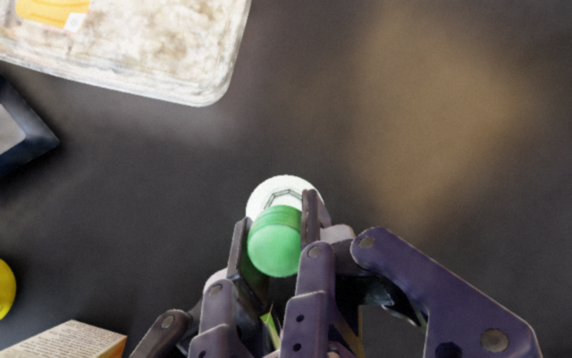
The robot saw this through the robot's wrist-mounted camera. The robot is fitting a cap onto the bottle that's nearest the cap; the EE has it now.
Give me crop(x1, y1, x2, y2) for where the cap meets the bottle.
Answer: crop(190, 170, 330, 310)
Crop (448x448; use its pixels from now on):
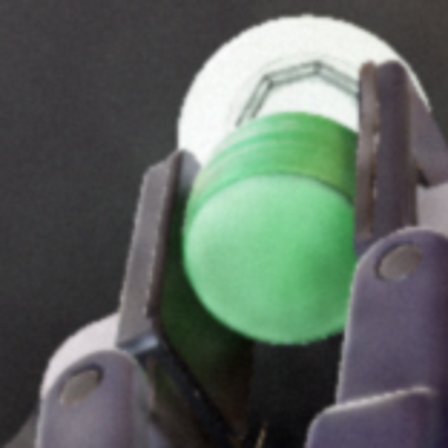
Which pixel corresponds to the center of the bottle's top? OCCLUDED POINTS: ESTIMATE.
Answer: (309, 133)
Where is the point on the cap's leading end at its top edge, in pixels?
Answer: (291, 105)
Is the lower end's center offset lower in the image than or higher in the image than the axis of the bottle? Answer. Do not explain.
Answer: Lower
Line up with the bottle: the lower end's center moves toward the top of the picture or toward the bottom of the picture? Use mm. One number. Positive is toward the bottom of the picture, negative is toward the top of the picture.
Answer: -9
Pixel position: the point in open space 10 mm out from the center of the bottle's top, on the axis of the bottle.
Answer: (310, 131)
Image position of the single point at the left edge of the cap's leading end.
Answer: (198, 192)
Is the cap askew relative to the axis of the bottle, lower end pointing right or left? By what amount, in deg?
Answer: Right, 5°
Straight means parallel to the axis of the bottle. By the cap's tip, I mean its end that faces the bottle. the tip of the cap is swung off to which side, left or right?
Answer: right
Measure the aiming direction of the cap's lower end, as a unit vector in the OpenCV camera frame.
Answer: [0.08, -0.32, 0.94]
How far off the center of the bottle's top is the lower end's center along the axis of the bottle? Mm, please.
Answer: Hard to tell when looking along the axis: about 2 to 24 mm. A look from the side would settle it.
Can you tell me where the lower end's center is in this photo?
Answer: (295, 196)
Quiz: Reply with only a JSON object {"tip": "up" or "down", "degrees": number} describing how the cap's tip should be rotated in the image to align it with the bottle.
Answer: {"tip": "down", "degrees": 25}
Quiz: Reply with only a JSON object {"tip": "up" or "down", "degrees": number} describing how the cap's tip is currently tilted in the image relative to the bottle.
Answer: {"tip": "up", "degrees": 25}
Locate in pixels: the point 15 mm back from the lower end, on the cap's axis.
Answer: (284, 249)
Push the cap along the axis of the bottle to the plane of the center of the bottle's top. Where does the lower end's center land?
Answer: (295, 194)
